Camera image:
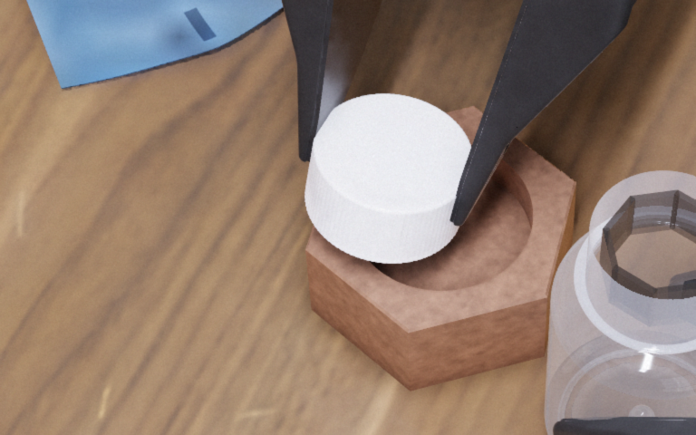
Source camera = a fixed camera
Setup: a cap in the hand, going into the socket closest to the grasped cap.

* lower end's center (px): (383, 202)
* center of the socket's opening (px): (441, 214)
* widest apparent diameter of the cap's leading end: 159 px
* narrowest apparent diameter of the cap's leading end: 118 px
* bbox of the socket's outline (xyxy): [351, 140, 533, 290]
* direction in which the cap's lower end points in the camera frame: [-0.12, 0.65, 0.75]
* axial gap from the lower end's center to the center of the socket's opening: 5.9 mm
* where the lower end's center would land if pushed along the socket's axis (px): (384, 217)
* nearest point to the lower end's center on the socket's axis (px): (441, 199)
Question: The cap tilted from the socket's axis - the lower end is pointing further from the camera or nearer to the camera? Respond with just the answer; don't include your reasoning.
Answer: nearer
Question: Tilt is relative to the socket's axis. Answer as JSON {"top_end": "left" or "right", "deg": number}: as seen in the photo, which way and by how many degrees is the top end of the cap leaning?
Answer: {"top_end": "right", "deg": 9}
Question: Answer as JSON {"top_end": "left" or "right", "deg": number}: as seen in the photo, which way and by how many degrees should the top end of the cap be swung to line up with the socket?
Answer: {"top_end": "left", "deg": 9}
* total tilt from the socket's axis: 11 deg
